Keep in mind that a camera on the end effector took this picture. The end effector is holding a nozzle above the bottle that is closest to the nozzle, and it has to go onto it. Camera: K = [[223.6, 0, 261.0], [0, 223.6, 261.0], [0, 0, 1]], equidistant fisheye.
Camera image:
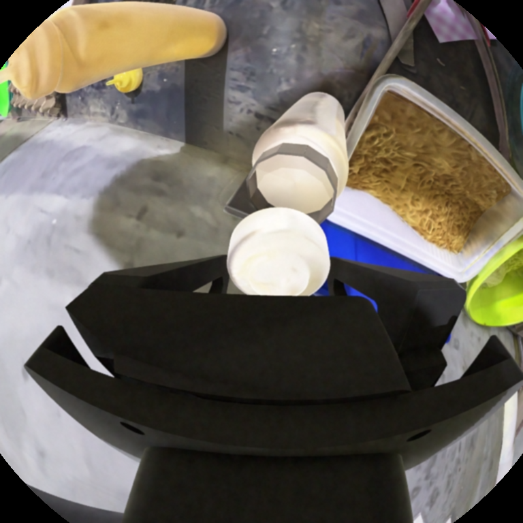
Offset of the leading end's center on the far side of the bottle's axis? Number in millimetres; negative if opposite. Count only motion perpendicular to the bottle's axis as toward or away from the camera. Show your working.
Leading end at (278, 249), bottle at (290, 194)
Gap along the axis ≈ 19.2 mm
Pushed straight on, it lands at (286, 227)
Its miss has a component of 31.7 px further from the camera
Scale that way ≈ 1.34 px/mm
Offset = 31.7 / 1.34 = 23.7 mm
Answer: +23.7
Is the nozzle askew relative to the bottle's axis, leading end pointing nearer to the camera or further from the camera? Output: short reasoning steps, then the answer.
Leading end at (278, 249)
20 mm back along its center line: (278, 278)
If it were straight, that would be at (269, 278)
The difference has a component of 2.7 px nearer to the camera
At about 1.12 px/mm, that's 2.7 / 1.12 = 2.4 mm
Its tail end leans asin(2.4 / 20) = 7° that way, so its leading end points further from the camera
Answer: further
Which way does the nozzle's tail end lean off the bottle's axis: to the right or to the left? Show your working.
Leading end at (278, 249)
20 mm back along its center line: (278, 278)
If it were straight, that would be at (269, 278)
The difference has a component of 8.9 px to the right
At about 2.02 px/mm, that's 8.9 / 2.02 = 4.4 mm
Its tail end leans asin(4.4 / 20) = 13° that way, so its leading end points to the left
Answer: right
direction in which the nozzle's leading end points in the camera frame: [0.05, -0.73, 0.68]
